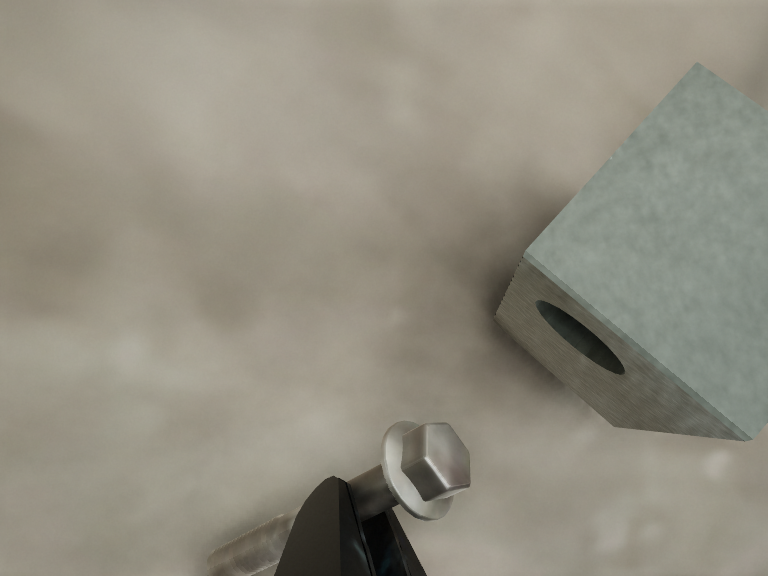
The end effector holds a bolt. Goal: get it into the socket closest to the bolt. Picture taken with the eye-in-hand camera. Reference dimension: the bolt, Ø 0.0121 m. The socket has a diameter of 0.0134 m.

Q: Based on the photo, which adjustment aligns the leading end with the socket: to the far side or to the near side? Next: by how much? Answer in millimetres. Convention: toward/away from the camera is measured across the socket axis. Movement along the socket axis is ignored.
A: far side, 4 mm
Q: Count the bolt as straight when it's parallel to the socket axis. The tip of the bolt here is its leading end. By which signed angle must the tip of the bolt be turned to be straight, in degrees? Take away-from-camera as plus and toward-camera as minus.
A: +32.4°
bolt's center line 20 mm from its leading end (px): (335, 508)
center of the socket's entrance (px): (578, 337)
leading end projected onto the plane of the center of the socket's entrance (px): (568, 320)
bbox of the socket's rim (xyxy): [535, 300, 625, 374]
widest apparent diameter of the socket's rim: 115 px
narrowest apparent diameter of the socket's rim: 23 px
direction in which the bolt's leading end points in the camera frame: [0.70, -0.50, -0.52]
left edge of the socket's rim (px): (535, 301)
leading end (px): (449, 454)
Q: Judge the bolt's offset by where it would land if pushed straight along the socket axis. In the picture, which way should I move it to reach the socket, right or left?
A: right
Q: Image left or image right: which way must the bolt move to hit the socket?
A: Image right
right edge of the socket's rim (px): (623, 374)
